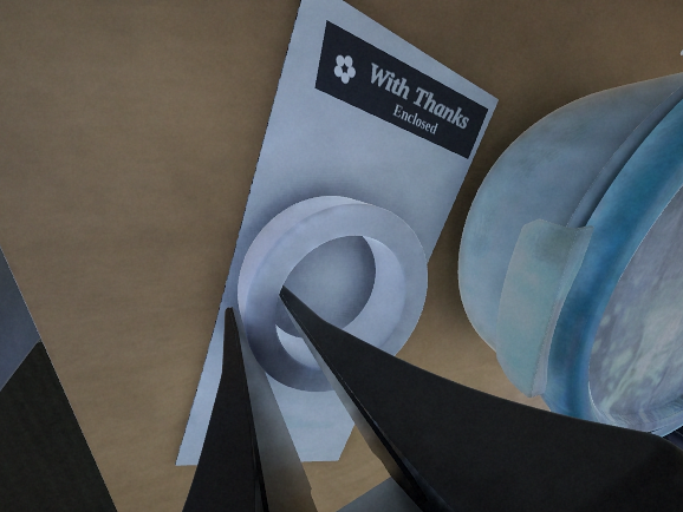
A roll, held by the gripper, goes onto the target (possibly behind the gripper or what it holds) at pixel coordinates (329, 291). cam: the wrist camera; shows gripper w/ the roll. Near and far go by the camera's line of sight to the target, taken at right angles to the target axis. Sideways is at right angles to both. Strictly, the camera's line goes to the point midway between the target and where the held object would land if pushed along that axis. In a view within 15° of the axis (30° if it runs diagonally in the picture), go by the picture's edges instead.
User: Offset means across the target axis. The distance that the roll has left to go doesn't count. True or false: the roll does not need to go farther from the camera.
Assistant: False
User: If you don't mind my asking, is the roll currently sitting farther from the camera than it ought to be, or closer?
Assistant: closer
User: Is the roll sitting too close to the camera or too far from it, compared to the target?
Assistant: Too close
